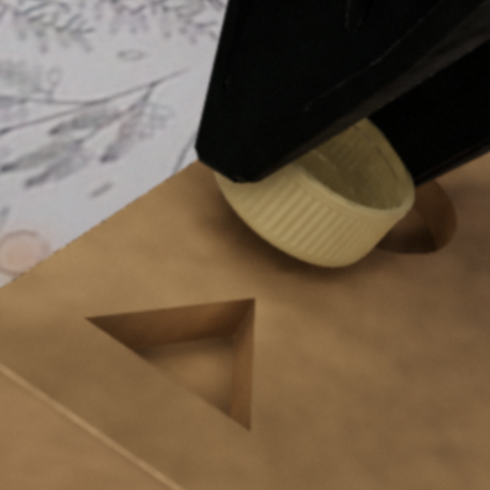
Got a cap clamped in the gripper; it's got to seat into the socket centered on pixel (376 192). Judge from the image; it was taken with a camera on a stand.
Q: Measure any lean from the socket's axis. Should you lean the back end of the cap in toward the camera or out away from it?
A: toward

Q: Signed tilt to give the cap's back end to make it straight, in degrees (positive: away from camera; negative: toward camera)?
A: -5°

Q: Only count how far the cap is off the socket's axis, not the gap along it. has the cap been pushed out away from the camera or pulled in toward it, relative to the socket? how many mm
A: pulled in toward the camera, 22.9 mm

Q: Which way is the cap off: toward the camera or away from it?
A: Toward the camera, 22.9 mm.

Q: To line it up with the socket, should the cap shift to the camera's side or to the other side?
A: the other side

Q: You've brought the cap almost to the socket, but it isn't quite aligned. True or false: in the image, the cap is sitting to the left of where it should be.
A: True

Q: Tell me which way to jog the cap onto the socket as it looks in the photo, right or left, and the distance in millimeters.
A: Right, 11.9 millimeters

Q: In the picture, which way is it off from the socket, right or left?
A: left

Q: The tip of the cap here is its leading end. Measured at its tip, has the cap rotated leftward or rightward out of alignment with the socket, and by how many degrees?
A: Leftward, 11°
